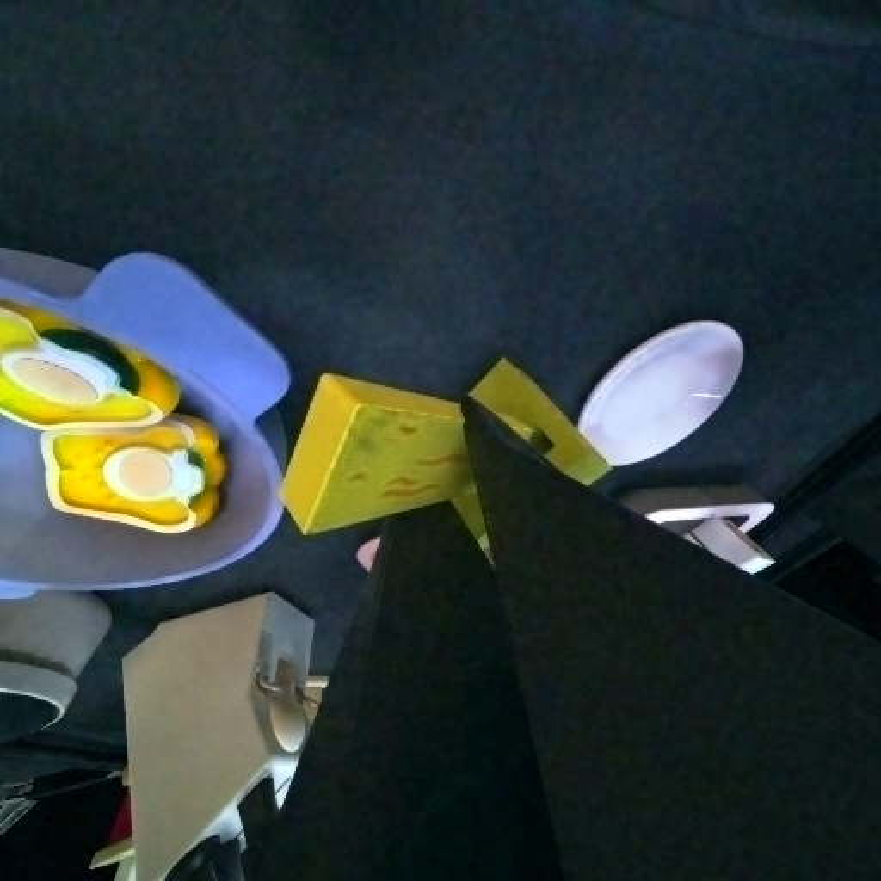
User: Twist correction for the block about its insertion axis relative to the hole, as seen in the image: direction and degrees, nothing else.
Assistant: clockwise 15°
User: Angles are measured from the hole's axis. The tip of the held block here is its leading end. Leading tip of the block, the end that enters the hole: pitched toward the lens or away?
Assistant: Away
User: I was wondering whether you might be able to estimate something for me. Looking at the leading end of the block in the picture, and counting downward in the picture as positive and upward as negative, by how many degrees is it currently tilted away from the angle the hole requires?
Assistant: -10°
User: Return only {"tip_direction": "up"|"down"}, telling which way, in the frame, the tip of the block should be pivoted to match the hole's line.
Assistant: {"tip_direction": "down"}
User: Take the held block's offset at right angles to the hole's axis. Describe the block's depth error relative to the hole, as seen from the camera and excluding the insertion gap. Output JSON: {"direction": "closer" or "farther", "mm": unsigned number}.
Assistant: {"direction": "farther", "mm": 2}
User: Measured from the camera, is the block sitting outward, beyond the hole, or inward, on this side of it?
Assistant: Outward
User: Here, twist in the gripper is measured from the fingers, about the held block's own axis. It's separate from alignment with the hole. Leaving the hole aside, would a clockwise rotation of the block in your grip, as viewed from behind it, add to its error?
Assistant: No
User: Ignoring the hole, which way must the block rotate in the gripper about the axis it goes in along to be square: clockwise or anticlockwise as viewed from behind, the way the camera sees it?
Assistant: clockwise
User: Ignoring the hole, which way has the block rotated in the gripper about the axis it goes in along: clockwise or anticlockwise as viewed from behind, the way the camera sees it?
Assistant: anticlockwise
